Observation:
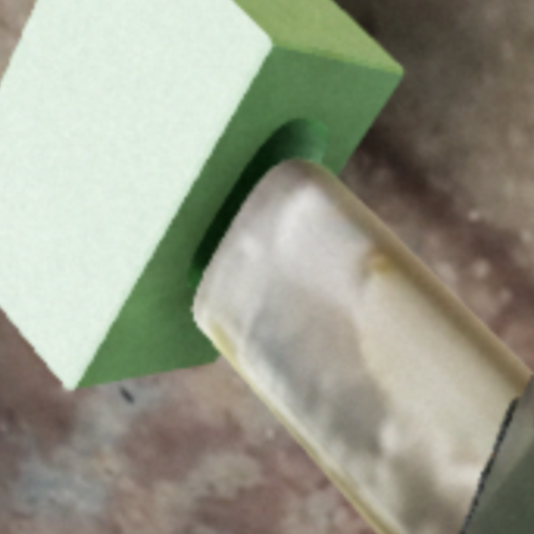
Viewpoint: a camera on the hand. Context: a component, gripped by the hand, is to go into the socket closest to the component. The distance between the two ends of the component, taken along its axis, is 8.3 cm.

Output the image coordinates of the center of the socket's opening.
[257, 209]
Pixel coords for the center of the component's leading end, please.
[253, 241]
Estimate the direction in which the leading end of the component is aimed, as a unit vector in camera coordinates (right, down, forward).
[-0.65, -0.67, 0.35]
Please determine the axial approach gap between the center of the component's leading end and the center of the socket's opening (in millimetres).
2
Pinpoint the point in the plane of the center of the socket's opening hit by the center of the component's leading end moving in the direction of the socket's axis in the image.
[239, 227]
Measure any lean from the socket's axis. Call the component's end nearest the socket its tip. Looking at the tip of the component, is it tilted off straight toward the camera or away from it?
Away
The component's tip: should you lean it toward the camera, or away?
toward
